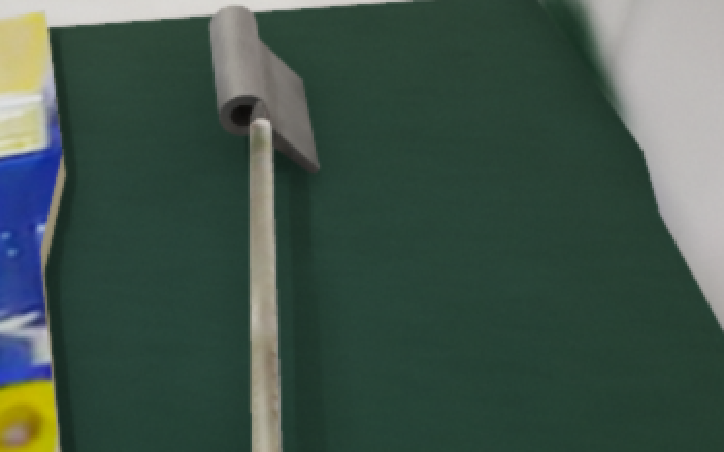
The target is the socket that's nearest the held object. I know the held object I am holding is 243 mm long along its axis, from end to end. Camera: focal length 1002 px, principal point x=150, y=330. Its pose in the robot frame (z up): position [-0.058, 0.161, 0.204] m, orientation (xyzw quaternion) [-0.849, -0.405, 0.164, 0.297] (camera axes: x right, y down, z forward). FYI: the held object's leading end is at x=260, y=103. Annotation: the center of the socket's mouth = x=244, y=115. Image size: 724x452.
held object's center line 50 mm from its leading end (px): x=265, y=234
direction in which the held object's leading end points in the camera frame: [0.05, -0.78, 0.63]
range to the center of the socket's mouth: 28.7 cm
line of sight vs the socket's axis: 38.8 degrees
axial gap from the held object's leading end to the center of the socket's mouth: 2.6 mm
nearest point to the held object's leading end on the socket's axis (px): x=245, y=121
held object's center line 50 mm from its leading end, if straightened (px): x=278, y=233
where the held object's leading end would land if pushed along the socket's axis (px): x=259, y=97

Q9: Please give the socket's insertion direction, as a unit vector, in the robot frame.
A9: [-0.80, 0.60, 0.00]

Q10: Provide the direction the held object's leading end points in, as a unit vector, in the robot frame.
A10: [-0.76, 0.65, 0.01]

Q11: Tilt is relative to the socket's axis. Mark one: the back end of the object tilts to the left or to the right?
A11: left

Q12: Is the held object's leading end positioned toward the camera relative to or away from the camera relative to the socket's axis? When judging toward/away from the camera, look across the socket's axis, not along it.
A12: toward

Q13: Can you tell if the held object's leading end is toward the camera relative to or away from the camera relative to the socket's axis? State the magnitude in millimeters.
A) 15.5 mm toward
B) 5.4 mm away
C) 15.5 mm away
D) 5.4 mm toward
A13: D

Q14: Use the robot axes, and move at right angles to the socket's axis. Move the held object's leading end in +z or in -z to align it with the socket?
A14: -z
